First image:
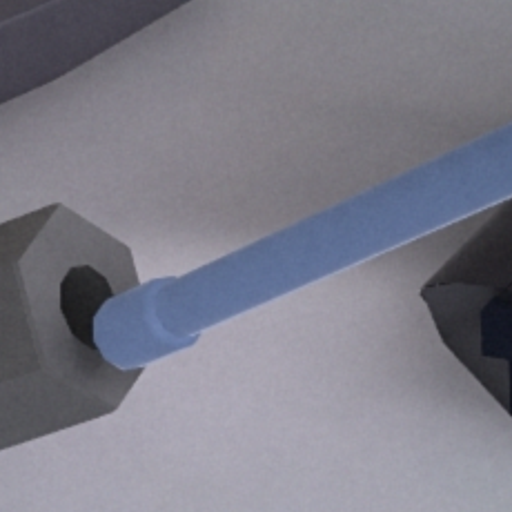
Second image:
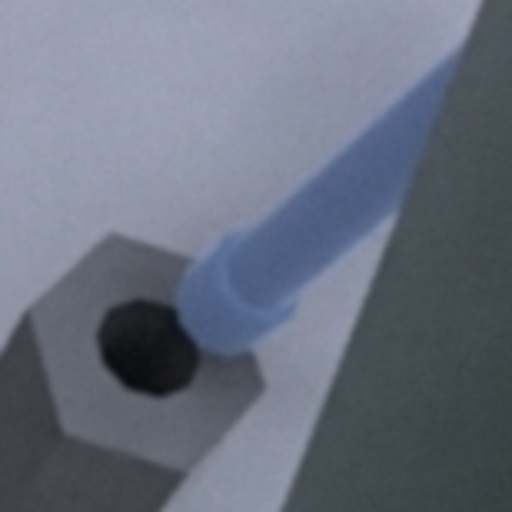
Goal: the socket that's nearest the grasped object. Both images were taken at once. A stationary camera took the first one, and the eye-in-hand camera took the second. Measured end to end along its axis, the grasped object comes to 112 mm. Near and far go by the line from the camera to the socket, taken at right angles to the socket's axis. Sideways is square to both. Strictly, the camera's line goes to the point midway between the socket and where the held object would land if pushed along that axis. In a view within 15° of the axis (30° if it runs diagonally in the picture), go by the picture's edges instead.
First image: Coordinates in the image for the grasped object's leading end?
x=119, y=336
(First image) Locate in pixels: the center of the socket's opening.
x=89, y=305
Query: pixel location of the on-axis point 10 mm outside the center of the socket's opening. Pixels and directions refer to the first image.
x=175, y=274
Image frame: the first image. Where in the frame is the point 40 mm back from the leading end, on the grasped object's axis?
x=435, y=179
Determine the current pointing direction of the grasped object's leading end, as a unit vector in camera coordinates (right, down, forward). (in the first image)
[-0.66, 0.32, 0.68]
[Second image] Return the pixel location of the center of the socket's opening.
x=148, y=347
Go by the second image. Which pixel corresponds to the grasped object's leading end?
x=217, y=311
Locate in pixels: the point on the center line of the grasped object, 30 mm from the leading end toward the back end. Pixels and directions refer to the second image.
x=393, y=160
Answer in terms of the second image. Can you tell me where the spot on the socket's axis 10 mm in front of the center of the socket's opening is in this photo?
x=191, y=281
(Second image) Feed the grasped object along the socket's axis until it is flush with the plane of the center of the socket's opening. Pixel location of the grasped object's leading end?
x=200, y=336
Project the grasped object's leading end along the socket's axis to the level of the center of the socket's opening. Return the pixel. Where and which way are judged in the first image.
x=85, y=348
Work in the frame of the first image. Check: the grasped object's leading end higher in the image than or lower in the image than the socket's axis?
Lower
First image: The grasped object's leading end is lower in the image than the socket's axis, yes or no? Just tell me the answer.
Yes
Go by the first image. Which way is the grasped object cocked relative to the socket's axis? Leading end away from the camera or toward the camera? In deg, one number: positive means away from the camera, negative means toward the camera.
8
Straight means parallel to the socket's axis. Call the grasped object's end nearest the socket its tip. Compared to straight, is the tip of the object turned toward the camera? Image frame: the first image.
No
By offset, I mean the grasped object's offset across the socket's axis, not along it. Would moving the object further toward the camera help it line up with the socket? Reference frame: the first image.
No
